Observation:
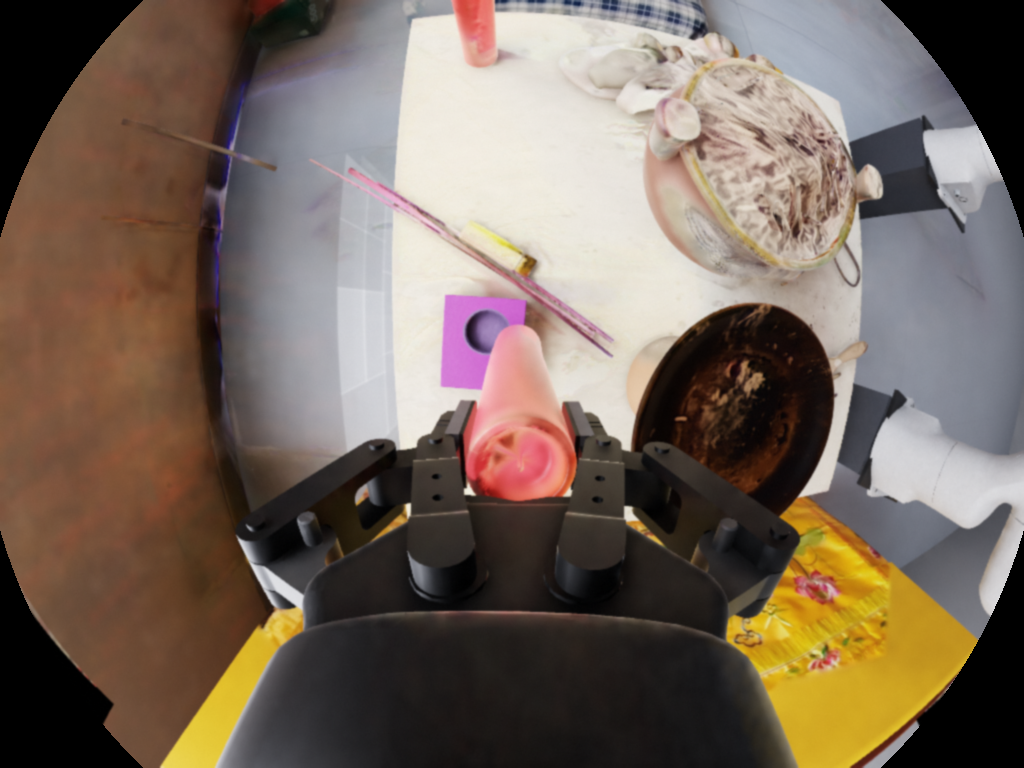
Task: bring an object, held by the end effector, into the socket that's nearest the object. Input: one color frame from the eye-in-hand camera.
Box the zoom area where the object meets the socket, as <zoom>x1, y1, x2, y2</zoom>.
<zoom>460, 270, 610, 420</zoom>
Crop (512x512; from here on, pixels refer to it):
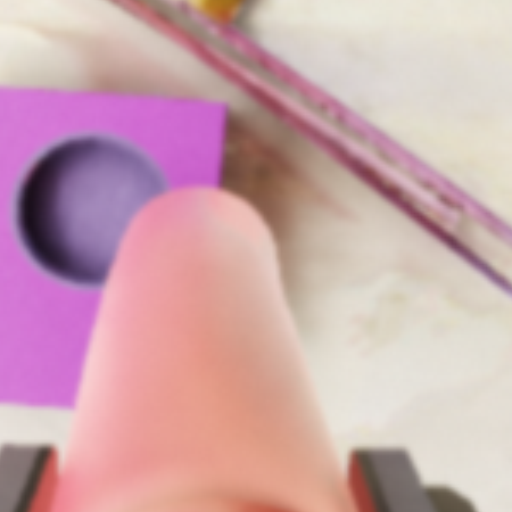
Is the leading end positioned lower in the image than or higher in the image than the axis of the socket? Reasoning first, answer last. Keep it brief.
Leading end at x=198, y=261, socket at x=91, y=212
Gap along the axis ≈ 23.5 mm
Pushed straight in, it lands at x=196, y=251
Its miss has a component of 39.3 px down in the image
Scale that way ≈ 3.89 px/mm
Offset = 39.3 / 3.89 = 10.1 mm
Answer: lower
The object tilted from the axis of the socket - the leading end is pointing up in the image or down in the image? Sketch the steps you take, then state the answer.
Leading end at x=198, y=261
50 mm back along its center line: x=201, y=312
If it were straight, that would be at x=202, y=291
The difference has a component of 21.9 px down in the image
At about 4.98 px/mm, that's 21.9 / 4.98 = 4.4 mm
Its back end leans asin(4.4 / 50) = 5° that way, so its leading end points up in the image
Answer: up
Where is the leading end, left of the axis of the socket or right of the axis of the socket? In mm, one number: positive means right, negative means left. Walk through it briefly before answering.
Leading end at x=198, y=261, socket at x=91, y=212
Gap along the axis ≈ 23.5 mm
Pushed straight in, it lands at x=196, y=251
Its miss has a component of 104.9 px right
Scale that way ≈ 3.91 px/mm
Offset = 104.9 / 3.91 = 26.8 mm
Answer: 26.8
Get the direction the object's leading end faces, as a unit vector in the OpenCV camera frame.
[0.00, -0.30, 0.95]
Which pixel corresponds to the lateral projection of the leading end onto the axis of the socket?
x=84, y=219
